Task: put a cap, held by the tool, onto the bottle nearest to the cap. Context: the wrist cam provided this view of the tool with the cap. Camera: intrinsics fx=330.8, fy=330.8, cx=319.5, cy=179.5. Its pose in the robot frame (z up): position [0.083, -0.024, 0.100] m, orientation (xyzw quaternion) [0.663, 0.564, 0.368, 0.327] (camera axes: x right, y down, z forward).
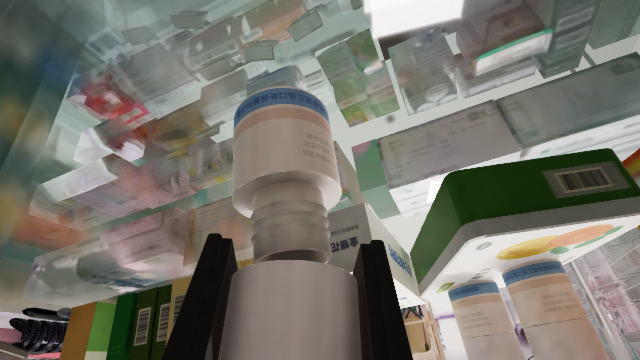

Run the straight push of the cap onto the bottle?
No. Swing the cap's back end 8° right and 4° farther from the camera, pivoting on its leading end. Then push it straight on.
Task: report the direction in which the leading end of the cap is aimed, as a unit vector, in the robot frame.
[0.08, 0.12, -0.99]
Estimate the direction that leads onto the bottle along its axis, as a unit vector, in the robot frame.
[0.00, 0.00, -1.00]
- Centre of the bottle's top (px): (293, 262)
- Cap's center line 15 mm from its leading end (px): (292, 333)
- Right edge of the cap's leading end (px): (356, 284)
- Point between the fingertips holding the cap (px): (296, 259)
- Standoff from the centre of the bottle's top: 7 mm
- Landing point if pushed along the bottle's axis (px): (293, 262)
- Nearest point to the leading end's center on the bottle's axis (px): (294, 283)
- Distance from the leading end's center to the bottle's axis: 0 mm
